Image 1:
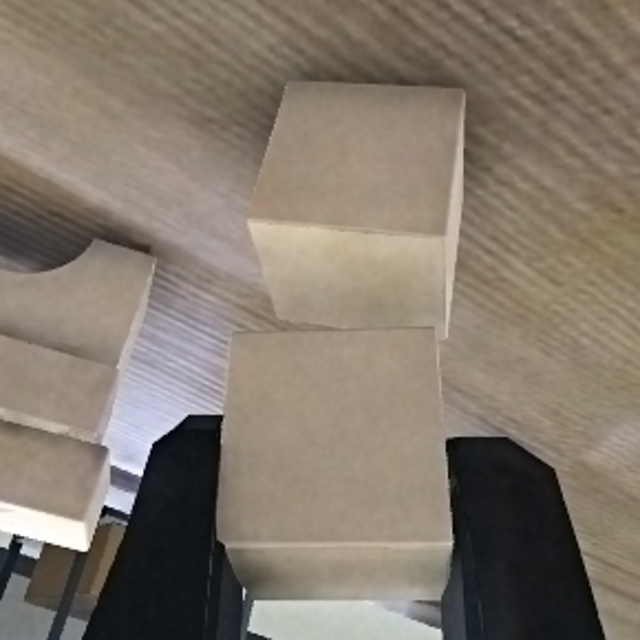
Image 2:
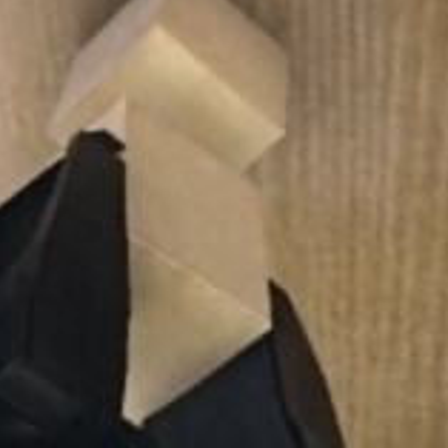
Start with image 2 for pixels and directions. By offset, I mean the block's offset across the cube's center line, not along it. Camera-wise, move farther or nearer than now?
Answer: Nearer

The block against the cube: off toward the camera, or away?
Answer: away

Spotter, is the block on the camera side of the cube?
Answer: No

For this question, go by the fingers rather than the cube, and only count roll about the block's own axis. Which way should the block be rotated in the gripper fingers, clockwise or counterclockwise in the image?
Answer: Clockwise

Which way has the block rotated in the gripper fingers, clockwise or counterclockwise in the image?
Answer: Counterclockwise

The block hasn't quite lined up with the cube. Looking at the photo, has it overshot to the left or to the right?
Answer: It has overshot to the left.

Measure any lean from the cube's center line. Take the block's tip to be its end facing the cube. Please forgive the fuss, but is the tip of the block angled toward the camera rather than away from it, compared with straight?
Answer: Yes

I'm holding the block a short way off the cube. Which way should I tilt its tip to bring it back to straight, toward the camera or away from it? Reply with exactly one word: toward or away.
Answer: away

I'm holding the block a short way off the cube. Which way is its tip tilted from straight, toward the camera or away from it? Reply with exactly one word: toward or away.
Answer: toward

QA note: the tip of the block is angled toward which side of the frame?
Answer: Left

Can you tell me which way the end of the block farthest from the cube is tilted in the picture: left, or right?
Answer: Right
